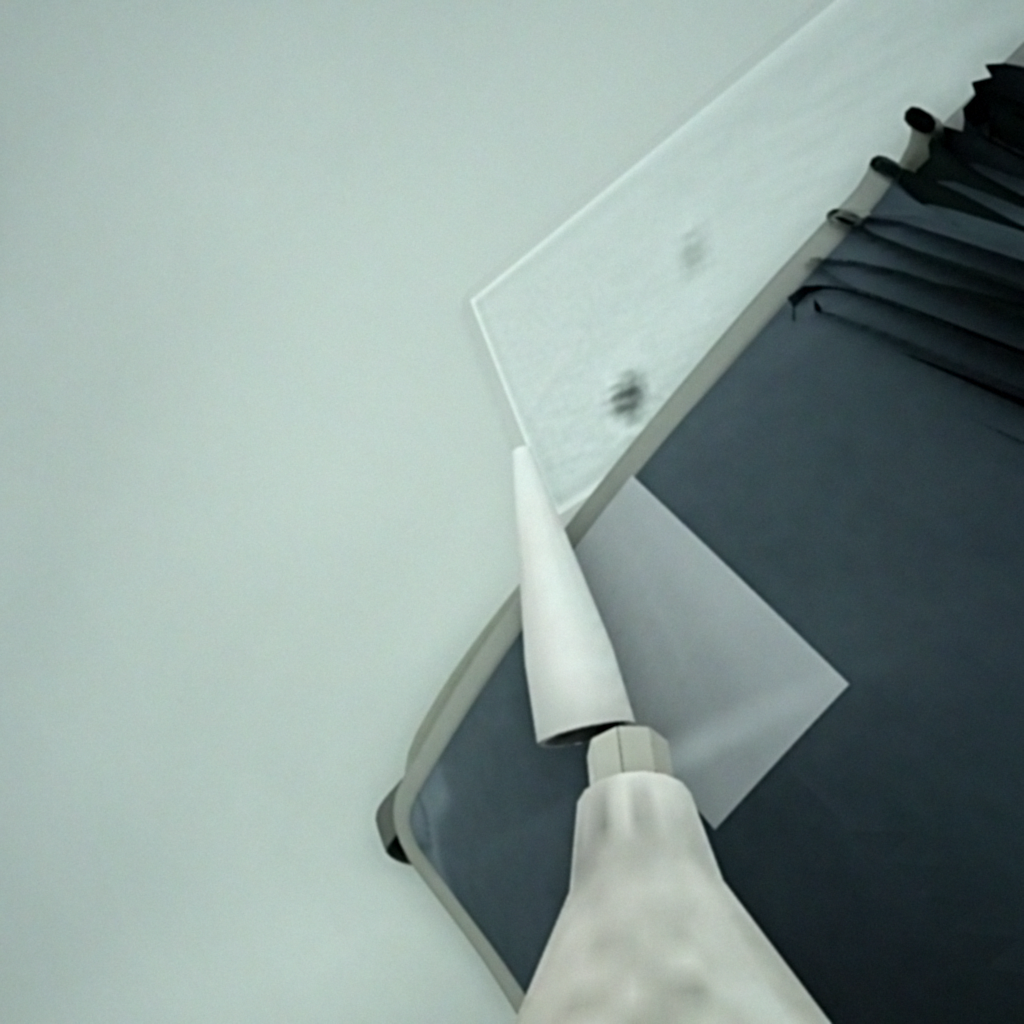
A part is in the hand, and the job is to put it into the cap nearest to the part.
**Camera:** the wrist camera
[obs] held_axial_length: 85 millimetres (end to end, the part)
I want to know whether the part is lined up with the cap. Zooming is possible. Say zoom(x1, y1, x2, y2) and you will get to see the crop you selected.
zoom(400, 604, 820, 1024)
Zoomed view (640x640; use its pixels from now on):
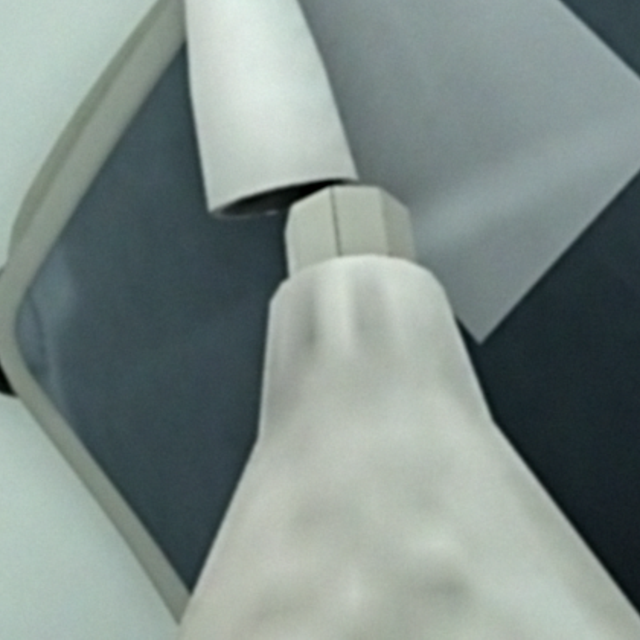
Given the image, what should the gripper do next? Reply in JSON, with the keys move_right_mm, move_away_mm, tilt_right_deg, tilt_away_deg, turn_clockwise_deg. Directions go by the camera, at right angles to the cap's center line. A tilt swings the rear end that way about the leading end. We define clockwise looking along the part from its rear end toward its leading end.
{"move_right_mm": -5.5, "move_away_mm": 7.7, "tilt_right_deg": 6, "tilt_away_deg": 26, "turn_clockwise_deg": 0}
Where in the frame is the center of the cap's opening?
(283, 199)
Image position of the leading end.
(345, 221)
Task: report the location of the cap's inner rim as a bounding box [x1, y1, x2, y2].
[219, 181, 347, 216]
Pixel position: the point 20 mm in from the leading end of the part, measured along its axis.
(372, 423)
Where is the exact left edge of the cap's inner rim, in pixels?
(219, 213)
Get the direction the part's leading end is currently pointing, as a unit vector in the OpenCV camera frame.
[-0.02, -0.65, 0.76]
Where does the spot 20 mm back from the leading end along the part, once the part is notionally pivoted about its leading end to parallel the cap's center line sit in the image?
(400, 444)
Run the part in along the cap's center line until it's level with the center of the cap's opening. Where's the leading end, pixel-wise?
(334, 174)
